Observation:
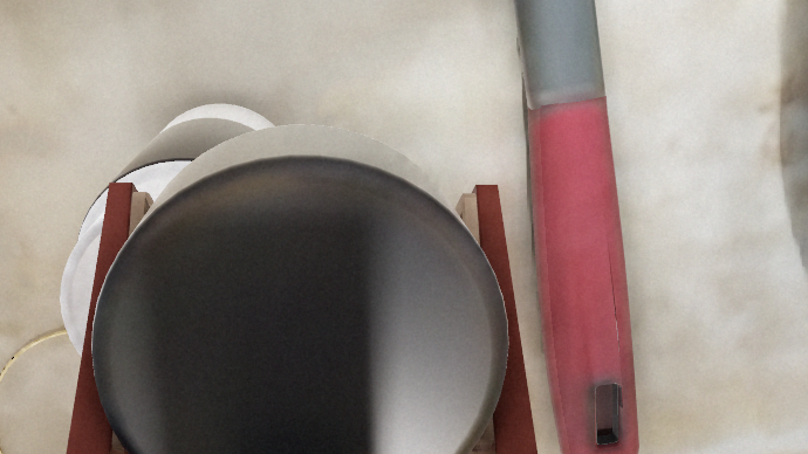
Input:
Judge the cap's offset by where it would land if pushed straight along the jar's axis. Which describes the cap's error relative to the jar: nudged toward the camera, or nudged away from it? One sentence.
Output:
It's nudged toward the camera.

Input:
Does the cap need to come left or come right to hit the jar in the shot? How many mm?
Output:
Left, 20 mm

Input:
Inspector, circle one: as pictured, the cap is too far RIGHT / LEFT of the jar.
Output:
Right

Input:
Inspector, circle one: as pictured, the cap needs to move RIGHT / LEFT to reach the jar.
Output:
Left
